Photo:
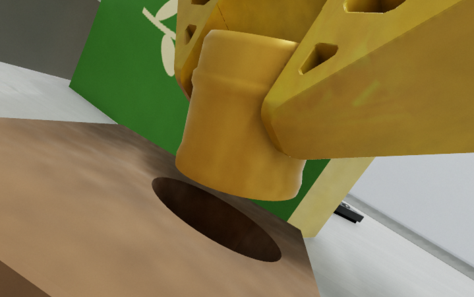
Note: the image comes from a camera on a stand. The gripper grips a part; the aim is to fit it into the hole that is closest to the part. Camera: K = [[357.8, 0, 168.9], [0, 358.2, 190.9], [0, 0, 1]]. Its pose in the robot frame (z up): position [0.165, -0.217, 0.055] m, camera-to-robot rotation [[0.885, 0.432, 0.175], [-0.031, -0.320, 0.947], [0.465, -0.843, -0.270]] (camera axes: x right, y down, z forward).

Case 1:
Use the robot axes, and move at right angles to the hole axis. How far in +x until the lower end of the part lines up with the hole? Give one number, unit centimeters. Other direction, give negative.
-0.18

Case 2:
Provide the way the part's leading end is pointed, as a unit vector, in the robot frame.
[0.29, 0.05, -0.96]

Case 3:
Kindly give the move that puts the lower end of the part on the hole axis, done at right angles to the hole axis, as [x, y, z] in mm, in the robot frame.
[-1.8, -9.3, 0.0]

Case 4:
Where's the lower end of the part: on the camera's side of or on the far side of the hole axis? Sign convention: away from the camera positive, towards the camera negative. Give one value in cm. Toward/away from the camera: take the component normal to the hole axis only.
+0.94

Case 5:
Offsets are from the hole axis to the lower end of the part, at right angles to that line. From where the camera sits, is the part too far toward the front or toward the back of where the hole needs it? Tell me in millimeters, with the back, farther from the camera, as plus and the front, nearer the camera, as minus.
+9.4 mm

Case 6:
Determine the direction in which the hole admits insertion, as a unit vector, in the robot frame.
[0.00, 0.00, -1.00]

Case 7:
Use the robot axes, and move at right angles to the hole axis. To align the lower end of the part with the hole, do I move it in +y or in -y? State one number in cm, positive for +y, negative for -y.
-0.93

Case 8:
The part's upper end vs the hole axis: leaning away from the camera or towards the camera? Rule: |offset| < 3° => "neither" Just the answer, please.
towards

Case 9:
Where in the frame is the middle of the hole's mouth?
[216, 215]

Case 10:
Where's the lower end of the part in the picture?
[235, 174]

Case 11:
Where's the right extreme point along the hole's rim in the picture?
[281, 254]

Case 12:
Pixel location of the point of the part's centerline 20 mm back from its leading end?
[255, 101]

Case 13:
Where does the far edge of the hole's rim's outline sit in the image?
[224, 201]

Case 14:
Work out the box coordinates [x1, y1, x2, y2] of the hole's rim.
[151, 177, 281, 261]

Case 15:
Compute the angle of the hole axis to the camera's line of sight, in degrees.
75

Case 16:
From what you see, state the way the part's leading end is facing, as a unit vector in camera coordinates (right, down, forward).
[-0.19, 0.91, 0.36]

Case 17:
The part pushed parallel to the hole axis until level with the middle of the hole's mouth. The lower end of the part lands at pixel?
[217, 205]

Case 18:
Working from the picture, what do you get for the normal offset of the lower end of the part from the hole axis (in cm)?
0.95
